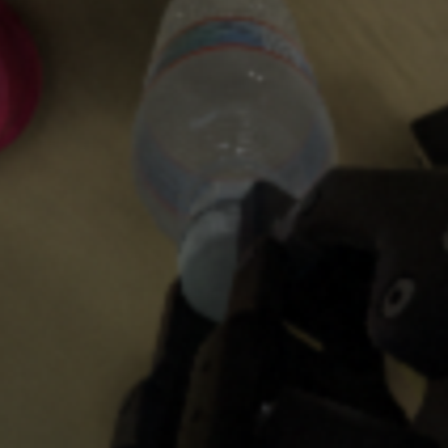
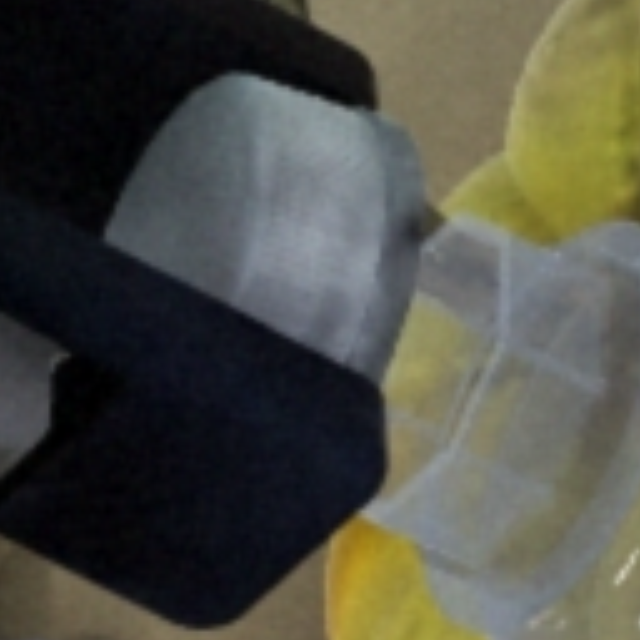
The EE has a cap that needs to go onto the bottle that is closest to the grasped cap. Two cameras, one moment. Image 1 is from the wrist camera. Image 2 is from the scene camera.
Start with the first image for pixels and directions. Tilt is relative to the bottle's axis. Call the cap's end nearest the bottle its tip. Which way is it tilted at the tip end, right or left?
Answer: left

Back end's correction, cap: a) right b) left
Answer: b

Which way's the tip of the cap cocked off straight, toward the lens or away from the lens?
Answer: Toward

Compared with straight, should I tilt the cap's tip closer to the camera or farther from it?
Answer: Farther from the camera.
